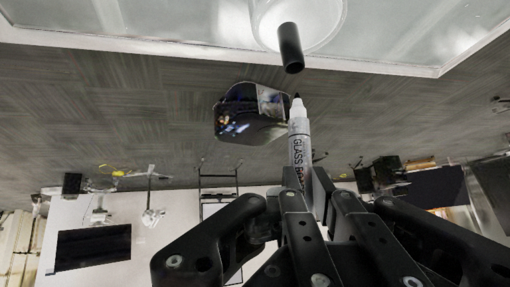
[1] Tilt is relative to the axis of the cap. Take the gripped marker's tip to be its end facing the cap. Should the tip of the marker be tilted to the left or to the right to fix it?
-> The tip should be tilted to the left.
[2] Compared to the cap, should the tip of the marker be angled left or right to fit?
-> Left.
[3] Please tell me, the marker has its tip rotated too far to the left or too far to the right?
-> Too far to the right.
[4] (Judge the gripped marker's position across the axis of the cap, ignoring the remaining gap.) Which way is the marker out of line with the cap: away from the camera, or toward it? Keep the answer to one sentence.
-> It is out of line away from the camera.
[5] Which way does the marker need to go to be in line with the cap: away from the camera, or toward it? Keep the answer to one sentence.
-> It needs to go toward the camera.
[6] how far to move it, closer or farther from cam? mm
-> closer, 9.6 mm
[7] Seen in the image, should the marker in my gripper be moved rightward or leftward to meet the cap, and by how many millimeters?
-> Rightward, 1.8 mm
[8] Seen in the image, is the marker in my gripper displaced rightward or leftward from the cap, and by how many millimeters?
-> Leftward, 1.8 mm
